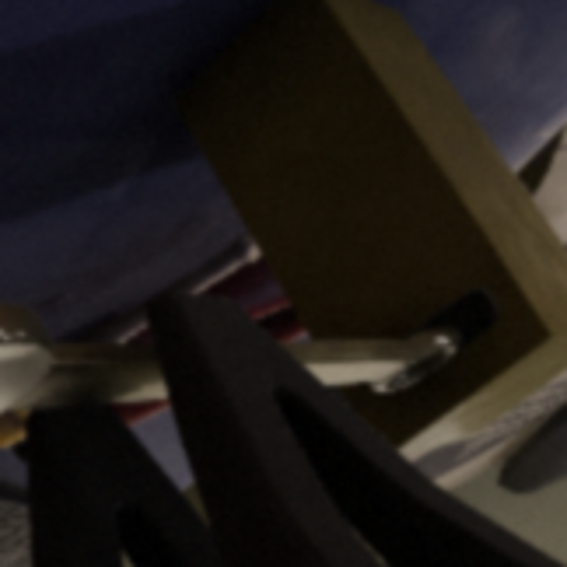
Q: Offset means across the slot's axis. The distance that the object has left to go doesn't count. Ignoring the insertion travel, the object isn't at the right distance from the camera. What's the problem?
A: It's too far from the camera.
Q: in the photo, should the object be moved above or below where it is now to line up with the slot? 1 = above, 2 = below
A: 1
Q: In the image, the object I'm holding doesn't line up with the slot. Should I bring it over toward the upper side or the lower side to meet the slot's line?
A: upper
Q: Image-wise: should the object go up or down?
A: Up
